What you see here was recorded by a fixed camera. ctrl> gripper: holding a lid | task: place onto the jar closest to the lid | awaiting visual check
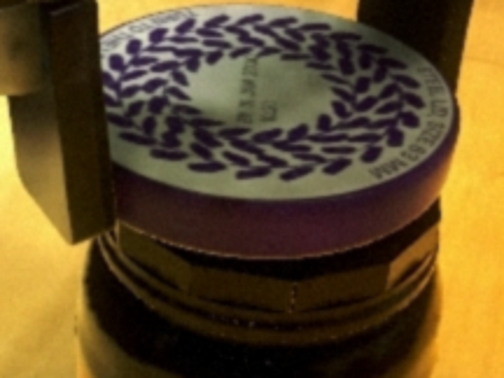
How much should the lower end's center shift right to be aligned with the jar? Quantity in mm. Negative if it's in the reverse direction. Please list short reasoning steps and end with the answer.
Lower end at (257, 134), jar at (274, 166)
Gap along the axis ≈ 5.4 mm
Pushed straight on, it lands at (255, 160)
Its miss has a component of 19.0 px left
Scale that way ≈ 5.72 px/mm
Offset = 19.0 / 5.72 = 3.3 mm
Final answer: 3.3
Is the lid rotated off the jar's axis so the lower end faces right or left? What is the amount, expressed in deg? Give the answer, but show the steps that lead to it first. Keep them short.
Lower end at (257, 134)
10 mm back along its center line: (260, 83)
If it were straight, that would be at (261, 83)
The difference has a component of 1.1 px left
At about 6.06 px/mm, that's 1.1 / 6.06 = 0.2 mm
Its tail end leans asin(0.2 / 10) = 1° that way, so its lower end points right
Final answer: Right, 1°
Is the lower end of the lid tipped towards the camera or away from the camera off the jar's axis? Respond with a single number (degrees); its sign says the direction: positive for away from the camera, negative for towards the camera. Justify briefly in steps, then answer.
If it were straight, the lid would be seen about 59° from end-on
It's seen about 58° from end-on
Its tail end leans 59 - 58 = 1° towards the camera, so its lower end points away from the camera
Final answer: 1
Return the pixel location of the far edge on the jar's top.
(279, 86)
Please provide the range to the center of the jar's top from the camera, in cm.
14.7 cm
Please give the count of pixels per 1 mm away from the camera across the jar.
3.2
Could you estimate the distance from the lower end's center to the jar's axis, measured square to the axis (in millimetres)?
3.5 mm
